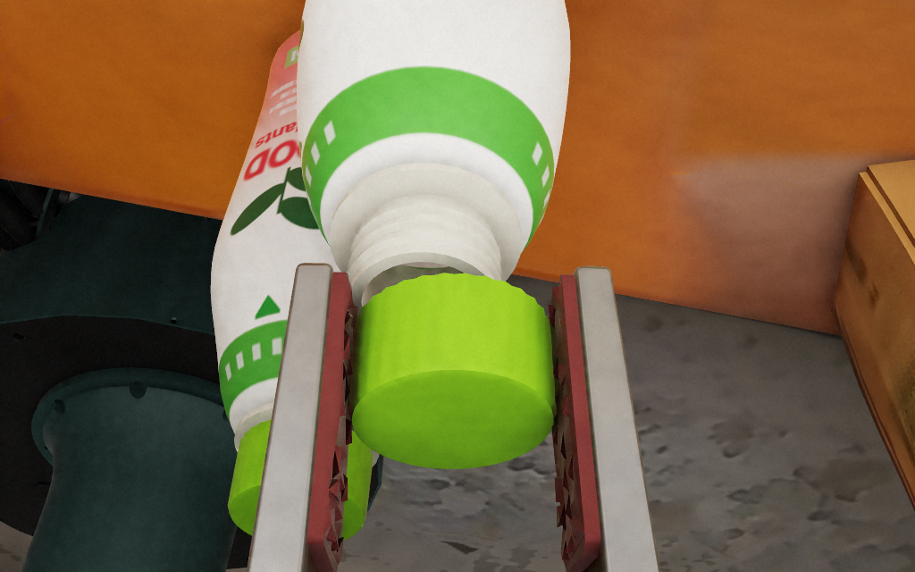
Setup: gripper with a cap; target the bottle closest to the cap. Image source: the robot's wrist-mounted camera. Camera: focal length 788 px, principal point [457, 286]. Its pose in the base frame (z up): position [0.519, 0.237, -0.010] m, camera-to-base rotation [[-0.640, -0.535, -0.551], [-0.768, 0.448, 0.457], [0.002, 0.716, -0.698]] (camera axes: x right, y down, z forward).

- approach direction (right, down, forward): [0.00, -0.72, 0.70]

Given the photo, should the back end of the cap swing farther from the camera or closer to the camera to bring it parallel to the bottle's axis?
closer

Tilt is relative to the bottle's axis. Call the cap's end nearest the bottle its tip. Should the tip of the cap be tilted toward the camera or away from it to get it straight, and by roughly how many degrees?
Away from the camera, 5.4°

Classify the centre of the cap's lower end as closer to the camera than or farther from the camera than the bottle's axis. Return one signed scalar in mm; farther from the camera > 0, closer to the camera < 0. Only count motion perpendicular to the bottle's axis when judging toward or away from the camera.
-0.2

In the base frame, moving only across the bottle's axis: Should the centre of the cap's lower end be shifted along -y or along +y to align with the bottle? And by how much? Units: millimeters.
+y, 3.7 mm

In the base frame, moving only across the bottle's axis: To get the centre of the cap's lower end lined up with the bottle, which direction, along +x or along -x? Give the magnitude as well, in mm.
+x, 3.0 mm
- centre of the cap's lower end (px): [452, 335]

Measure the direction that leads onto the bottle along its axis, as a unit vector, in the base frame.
[0.00, 0.00, -1.00]
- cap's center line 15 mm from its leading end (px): [452, 418]
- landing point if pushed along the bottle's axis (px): [452, 306]

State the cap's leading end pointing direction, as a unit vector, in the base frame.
[0.08, -0.05, -1.00]
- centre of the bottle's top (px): [423, 306]

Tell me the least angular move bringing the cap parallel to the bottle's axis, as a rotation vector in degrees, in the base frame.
[3, 4, 0]
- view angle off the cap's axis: 54.8°

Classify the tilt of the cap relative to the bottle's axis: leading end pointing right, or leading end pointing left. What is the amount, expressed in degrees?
left, 0.6°
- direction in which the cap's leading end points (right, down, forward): [-0.01, -0.78, 0.63]
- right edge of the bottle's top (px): [498, 307]
